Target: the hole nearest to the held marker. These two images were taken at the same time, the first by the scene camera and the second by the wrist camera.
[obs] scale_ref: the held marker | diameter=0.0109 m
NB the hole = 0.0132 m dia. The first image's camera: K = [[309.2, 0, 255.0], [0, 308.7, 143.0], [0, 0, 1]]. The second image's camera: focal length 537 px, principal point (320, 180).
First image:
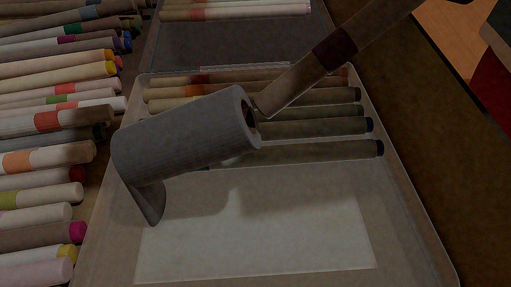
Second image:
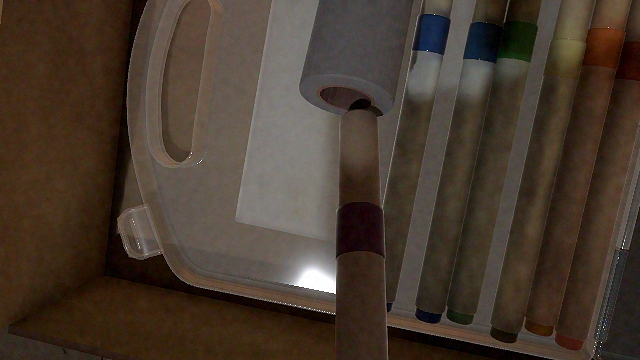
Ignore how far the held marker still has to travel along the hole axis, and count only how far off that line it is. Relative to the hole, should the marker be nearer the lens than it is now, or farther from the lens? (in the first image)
Nearer

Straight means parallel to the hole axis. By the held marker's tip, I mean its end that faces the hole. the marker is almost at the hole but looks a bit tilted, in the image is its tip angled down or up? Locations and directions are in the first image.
its tip is angled down.

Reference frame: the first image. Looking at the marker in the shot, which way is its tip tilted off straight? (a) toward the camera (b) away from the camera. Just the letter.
b

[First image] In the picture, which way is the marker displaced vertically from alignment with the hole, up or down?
Up
